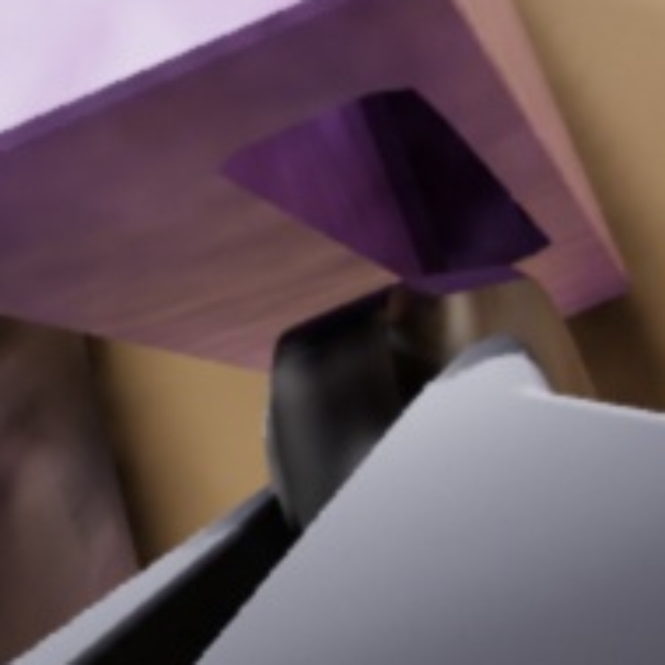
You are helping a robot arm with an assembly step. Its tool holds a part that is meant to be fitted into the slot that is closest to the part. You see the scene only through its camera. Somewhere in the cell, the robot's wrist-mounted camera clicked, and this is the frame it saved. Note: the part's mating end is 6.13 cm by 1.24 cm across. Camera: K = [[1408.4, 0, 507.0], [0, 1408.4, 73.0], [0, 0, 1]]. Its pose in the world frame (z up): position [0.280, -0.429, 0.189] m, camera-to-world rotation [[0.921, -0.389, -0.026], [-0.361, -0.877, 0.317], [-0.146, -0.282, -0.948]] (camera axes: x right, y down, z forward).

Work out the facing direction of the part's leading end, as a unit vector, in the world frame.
[-0.01, 0.99, 0.16]
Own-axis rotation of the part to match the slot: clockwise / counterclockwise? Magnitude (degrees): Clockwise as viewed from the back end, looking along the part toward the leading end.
4° clockwise
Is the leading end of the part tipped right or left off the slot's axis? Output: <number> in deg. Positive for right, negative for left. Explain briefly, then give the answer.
Leading end at [416, 288]
10 mm back along its center line: [465, 409]
If it were straight, that would be at [460, 410]
The difference has a component of 4.4 px right
At about 13.14 px/mm, that's 4.4 / 13.14 = 0.3 mm
Its back end leans asin(0.3 / 10) = 2° that way, so its leading end points left
=> -2
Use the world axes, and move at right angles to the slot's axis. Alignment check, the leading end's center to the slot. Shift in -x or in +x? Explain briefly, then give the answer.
Move right ≈ 2.6 mm, along [0.99, 0.00, -0.13]
Move away from the camera ≈ -1.6 mm, along [-0.13, 0.00, -0.99]
x: 2.6 × 0.99 + -1.6 × -0.13 = 2.8 mm
=> +x
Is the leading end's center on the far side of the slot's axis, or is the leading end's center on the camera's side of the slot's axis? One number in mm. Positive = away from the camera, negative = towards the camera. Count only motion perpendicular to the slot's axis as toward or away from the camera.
+1.6
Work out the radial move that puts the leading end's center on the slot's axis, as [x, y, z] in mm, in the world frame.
[2.8, 0.0, 1.2]
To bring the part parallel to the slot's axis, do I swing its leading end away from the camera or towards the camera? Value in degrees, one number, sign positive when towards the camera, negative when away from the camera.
-9
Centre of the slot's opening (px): [425, 216]
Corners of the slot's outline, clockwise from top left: [202, 164], [412, 74], [555, 246], [433, 297]
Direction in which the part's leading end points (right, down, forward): [-0.39, -0.91, 0.16]
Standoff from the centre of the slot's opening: 4.8 mm
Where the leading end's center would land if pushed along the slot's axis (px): [395, 232]
